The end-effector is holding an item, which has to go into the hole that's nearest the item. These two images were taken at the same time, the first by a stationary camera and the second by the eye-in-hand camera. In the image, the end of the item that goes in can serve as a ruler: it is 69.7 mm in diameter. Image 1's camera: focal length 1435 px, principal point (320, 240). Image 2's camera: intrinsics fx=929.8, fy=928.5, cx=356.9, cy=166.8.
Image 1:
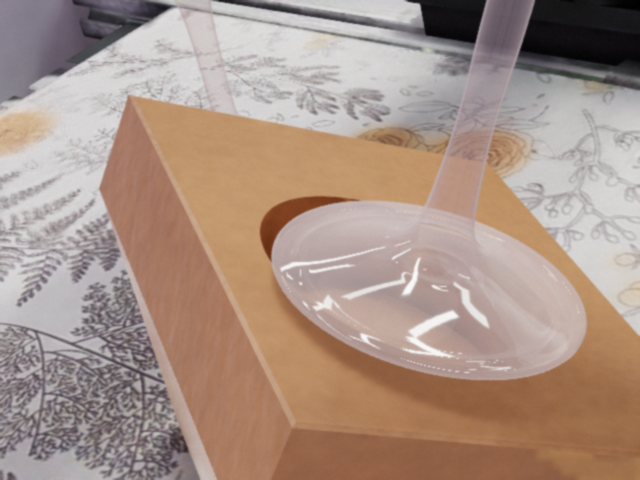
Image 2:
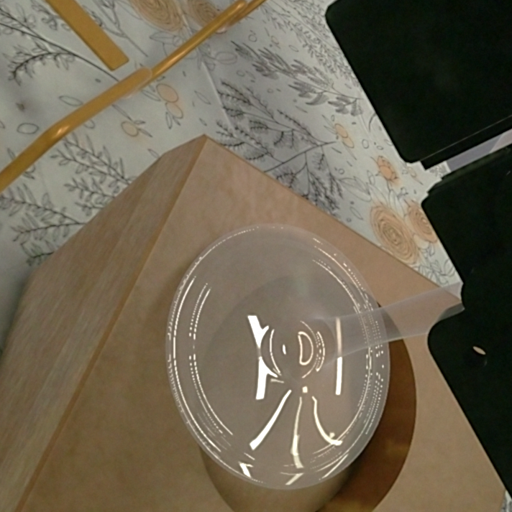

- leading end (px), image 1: (428, 287)
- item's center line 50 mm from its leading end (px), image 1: (489, 77)
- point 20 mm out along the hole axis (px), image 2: (354, 404)
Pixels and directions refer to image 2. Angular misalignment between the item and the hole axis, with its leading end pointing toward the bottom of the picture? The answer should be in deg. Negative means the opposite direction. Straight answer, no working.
+7.4
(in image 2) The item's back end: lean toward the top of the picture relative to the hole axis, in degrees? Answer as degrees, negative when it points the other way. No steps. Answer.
+7.4
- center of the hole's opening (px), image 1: (408, 275)
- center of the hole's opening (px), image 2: (314, 402)
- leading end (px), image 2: (283, 351)
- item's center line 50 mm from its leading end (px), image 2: (403, 319)
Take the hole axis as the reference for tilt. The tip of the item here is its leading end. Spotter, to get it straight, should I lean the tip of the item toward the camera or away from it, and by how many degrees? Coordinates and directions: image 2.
Away from the camera, 3.1°
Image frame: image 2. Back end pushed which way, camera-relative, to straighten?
Toward the camera.
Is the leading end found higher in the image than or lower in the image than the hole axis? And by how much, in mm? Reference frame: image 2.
higher, 14 mm
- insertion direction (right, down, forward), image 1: [-0.33, 0.85, 0.41]
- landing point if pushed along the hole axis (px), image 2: (269, 351)
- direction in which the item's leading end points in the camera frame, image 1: [-0.21, 0.86, 0.47]
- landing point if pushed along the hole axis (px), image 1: (414, 318)
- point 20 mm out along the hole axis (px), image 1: (439, 201)
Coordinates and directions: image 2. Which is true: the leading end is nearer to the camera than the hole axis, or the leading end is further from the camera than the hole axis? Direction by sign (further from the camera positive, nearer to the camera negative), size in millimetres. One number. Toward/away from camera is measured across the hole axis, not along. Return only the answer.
-15
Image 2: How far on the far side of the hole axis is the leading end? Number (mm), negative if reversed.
-15
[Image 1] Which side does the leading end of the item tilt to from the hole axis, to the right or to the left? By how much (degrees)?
right, 6.5°
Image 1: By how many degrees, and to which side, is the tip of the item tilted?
6.5° to the right
